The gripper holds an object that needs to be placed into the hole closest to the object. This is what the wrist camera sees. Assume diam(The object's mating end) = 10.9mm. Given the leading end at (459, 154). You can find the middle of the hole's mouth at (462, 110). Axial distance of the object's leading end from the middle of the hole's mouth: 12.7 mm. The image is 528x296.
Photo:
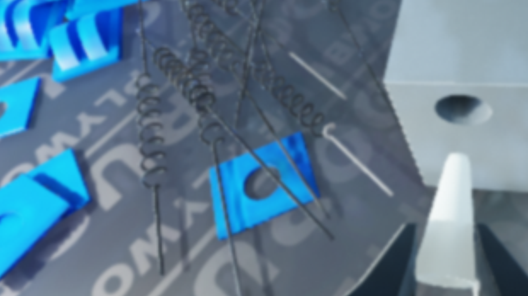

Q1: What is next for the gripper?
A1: Move the object 2.5 mm toward the camera. Then slide it straight in.

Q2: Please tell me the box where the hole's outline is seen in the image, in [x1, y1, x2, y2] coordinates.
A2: [434, 94, 491, 125]

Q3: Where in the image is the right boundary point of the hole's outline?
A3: (491, 114)

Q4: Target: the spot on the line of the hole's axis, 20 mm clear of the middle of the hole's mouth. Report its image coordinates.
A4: (455, 175)

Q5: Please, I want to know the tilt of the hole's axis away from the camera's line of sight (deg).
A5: 58

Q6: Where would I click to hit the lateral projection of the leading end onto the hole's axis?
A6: (458, 150)

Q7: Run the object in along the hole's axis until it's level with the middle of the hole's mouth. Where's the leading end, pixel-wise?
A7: (463, 115)
